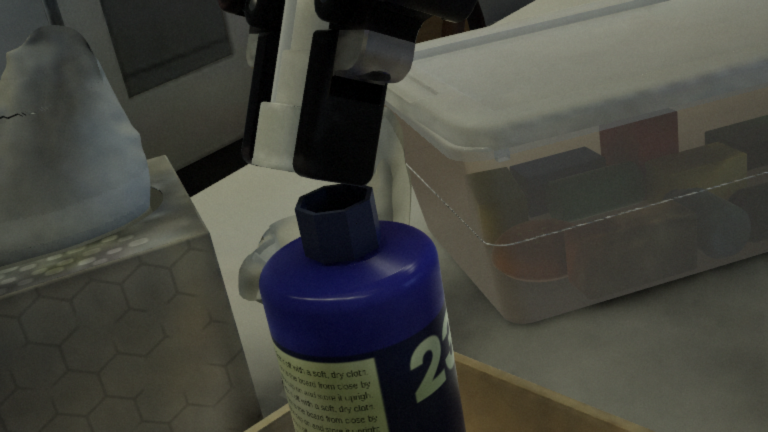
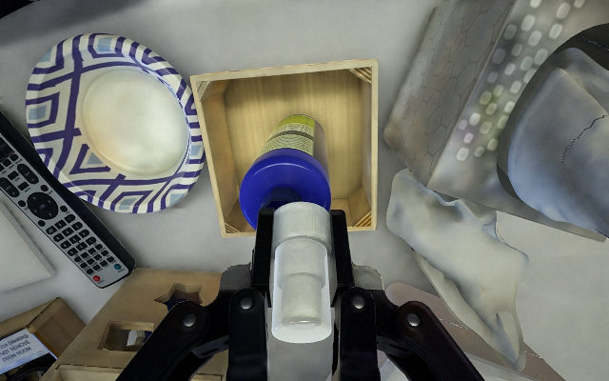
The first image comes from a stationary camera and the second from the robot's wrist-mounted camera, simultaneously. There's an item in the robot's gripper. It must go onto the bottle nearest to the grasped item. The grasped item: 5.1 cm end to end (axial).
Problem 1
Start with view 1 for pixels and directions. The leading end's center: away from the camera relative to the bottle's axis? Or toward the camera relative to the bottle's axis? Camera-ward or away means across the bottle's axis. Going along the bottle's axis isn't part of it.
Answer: Away

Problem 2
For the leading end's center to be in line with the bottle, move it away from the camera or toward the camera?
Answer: Toward

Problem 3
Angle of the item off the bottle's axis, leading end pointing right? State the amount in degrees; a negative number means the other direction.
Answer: -21

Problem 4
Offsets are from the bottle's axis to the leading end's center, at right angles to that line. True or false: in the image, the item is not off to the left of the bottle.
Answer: False

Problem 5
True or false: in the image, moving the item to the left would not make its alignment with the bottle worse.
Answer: False

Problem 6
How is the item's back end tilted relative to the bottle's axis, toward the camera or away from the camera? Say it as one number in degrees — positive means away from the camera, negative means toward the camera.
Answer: 16

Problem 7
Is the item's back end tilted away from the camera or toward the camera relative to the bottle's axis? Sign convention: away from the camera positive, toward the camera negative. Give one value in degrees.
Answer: 16

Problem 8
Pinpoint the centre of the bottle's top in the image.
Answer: (333, 197)

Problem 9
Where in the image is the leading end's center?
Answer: (301, 171)

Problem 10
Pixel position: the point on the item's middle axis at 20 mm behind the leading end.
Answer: (312, 99)

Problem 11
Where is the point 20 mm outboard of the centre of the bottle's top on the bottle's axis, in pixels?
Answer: (318, 128)

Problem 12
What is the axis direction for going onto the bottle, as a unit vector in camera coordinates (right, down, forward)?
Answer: [0.17, 0.91, 0.39]

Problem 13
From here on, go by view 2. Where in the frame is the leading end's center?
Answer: (300, 220)

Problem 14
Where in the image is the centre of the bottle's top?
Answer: (280, 217)

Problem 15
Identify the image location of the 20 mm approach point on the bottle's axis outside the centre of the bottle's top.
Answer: (276, 238)

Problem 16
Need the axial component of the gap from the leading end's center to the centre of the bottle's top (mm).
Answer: 7

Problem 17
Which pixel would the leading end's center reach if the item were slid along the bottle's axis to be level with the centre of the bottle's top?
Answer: (301, 214)

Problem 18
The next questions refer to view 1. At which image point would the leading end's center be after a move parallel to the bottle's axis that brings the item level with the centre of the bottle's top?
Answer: (306, 193)
